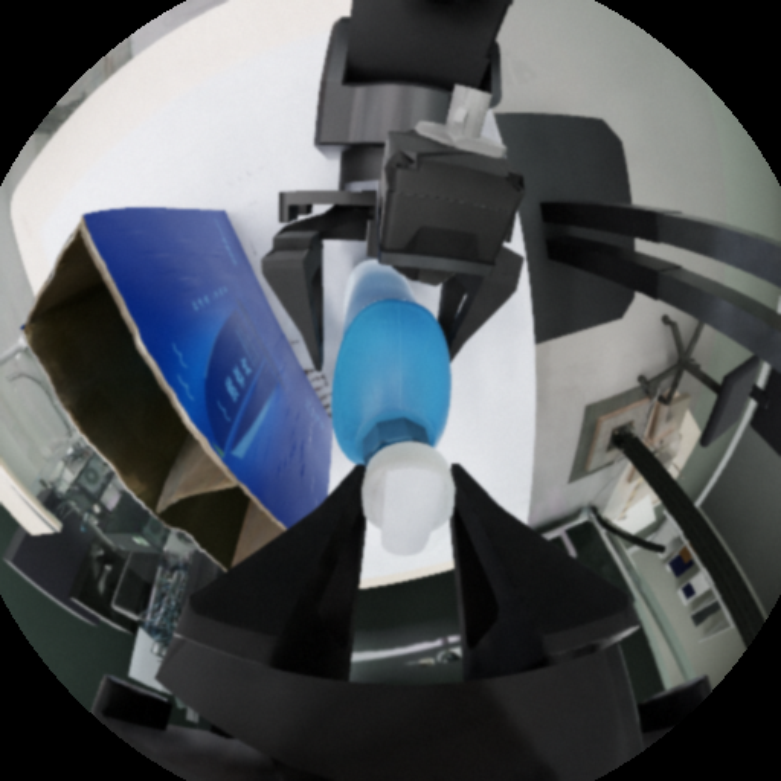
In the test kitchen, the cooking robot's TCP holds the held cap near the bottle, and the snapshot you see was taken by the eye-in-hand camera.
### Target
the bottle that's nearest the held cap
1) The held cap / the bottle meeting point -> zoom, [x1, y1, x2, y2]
[320, 390, 510, 580]
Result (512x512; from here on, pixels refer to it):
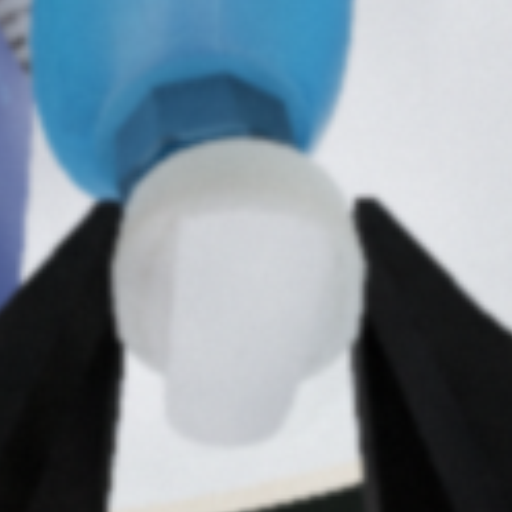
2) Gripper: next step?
Swing the held cap's rear end 6° right and 15° away from the camera, pivoting on its leading end. Shift the held cap 2.1 mm left and 4.3 mm towards the camera. Then guide it straight on.
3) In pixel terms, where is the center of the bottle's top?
x=213, y=196
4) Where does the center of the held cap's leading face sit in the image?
x=237, y=239
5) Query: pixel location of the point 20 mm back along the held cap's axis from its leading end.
x=238, y=336
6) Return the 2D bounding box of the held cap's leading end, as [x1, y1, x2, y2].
[121, 137, 352, 327]
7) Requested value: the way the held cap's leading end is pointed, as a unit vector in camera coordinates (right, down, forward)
[0.04, -0.31, 0.95]
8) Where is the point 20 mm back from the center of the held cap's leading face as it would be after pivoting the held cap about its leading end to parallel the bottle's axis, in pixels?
x=260, y=361
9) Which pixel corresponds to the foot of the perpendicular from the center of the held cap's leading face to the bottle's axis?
x=218, y=222
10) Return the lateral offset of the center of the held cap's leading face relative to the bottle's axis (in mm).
4.7 mm
